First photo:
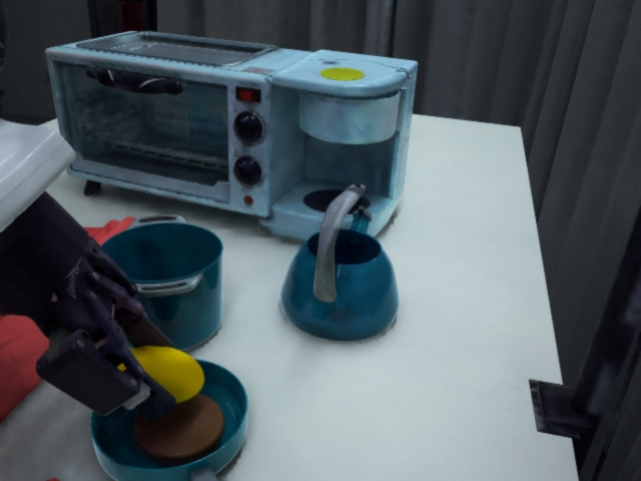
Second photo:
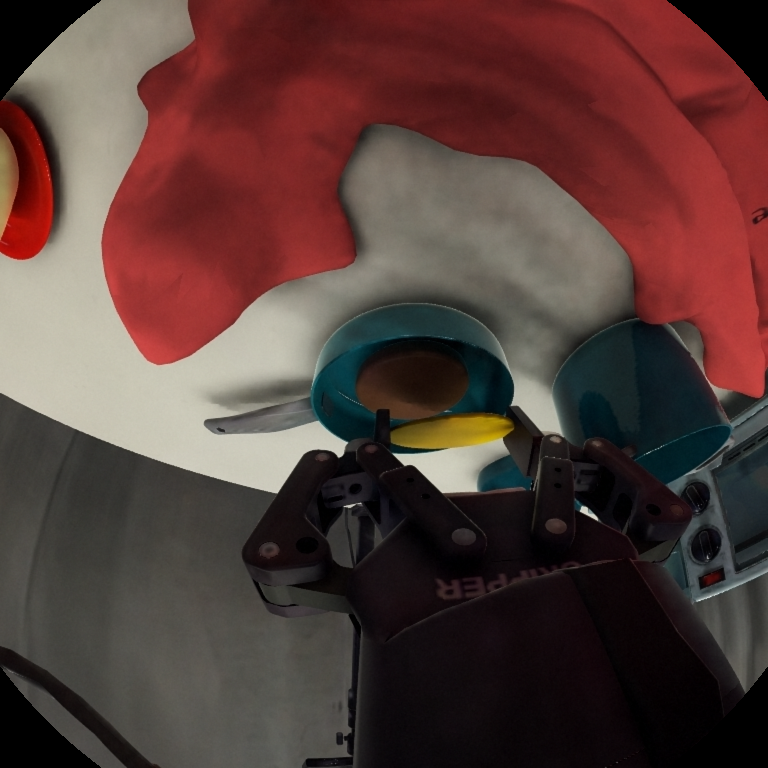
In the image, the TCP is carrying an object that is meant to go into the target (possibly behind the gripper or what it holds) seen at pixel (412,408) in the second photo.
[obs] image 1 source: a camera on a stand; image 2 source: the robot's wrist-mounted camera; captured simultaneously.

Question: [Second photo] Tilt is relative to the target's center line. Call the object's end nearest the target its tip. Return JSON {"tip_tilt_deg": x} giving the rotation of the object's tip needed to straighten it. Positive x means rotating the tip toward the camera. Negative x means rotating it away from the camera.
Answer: {"tip_tilt_deg": -15}
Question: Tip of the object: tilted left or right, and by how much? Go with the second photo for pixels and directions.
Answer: Right by 2°
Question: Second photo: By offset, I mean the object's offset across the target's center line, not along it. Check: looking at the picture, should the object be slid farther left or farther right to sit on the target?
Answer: Farther left
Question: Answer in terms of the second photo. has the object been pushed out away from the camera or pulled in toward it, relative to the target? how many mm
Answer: pulled in toward the camera, 3.9 mm
